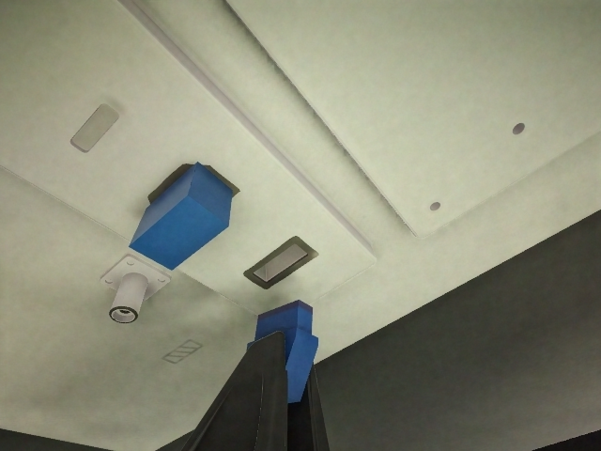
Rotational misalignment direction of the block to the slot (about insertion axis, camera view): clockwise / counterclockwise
counterclockwise
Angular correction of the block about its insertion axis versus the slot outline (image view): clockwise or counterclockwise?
clockwise
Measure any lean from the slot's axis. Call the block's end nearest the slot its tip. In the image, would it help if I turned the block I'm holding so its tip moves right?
No
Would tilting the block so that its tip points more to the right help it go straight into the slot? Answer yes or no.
no
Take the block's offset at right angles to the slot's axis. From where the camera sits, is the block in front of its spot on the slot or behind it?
behind
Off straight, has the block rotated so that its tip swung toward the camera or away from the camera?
Toward the camera
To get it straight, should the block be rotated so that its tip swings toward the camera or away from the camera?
Away from the camera
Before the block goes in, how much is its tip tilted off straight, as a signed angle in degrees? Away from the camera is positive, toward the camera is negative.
-11°
